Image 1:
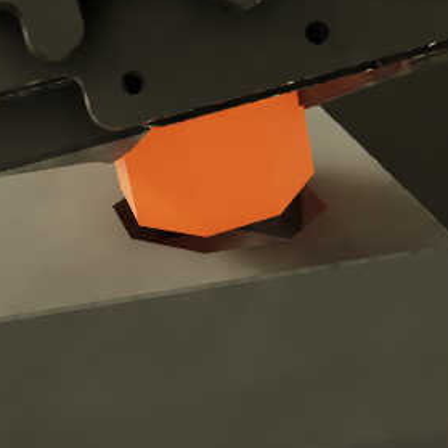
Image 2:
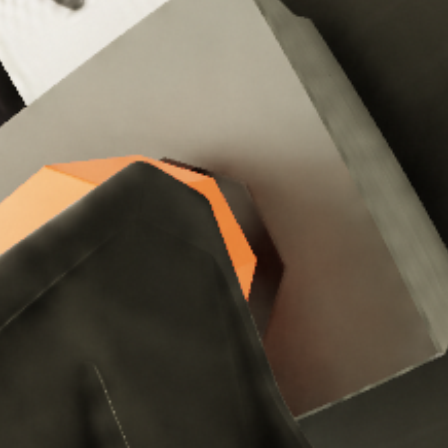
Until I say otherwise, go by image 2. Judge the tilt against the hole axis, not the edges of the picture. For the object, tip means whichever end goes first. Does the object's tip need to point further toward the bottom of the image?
Yes
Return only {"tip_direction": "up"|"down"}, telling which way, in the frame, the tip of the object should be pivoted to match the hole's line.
{"tip_direction": "down"}
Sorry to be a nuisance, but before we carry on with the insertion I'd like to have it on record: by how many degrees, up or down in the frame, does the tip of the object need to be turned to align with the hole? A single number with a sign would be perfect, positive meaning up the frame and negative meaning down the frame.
-9°
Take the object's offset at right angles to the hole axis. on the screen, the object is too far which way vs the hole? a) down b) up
b
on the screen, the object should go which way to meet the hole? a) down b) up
a
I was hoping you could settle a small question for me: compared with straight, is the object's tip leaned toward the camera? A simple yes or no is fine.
Yes
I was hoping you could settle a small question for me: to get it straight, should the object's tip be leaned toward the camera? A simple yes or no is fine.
No
